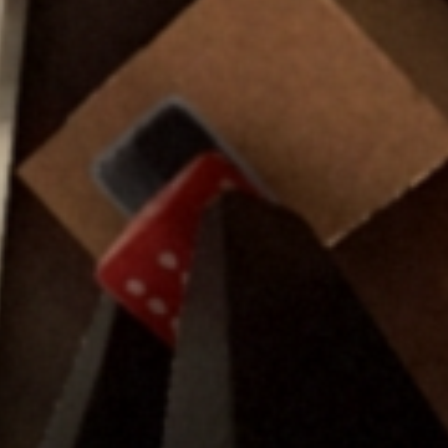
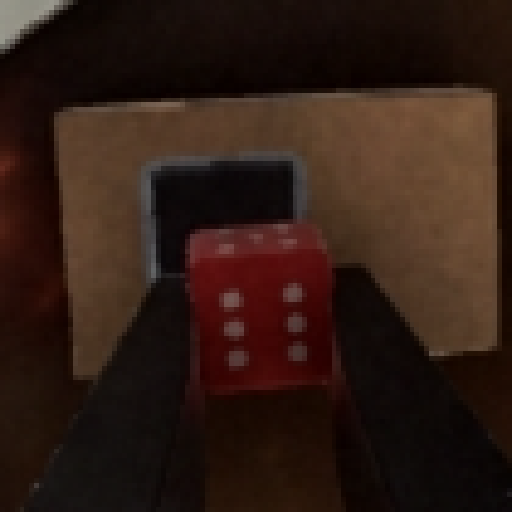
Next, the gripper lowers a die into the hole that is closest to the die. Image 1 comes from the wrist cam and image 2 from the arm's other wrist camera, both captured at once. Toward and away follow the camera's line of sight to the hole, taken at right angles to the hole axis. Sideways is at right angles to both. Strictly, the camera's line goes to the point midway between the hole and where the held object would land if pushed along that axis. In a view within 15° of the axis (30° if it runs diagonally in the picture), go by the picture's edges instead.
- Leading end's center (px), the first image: (224, 218)
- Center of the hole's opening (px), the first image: (182, 190)
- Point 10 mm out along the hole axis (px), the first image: (140, 234)
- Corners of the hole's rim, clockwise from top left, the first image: (91, 171), (175, 97), (280, 208), (189, 275)
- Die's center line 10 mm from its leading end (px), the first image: (189, 270)
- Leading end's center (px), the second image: (257, 285)
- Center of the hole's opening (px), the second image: (226, 238)
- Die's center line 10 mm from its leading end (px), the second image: (262, 313)
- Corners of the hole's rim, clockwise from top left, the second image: (145, 167), (298, 158), (305, 307), (156, 317)
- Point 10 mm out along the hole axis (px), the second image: (228, 254)
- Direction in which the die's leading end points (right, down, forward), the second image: [-0.07, -0.27, 0.96]
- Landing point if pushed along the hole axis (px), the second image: (256, 282)
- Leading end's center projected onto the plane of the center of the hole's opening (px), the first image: (230, 210)

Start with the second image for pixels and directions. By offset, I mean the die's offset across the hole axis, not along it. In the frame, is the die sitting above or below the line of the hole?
Below

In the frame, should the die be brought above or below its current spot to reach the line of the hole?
Above

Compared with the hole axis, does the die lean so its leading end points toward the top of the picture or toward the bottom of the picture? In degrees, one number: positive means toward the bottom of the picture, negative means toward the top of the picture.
-5

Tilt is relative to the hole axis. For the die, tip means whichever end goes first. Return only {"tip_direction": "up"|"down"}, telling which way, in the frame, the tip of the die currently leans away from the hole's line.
{"tip_direction": "up"}
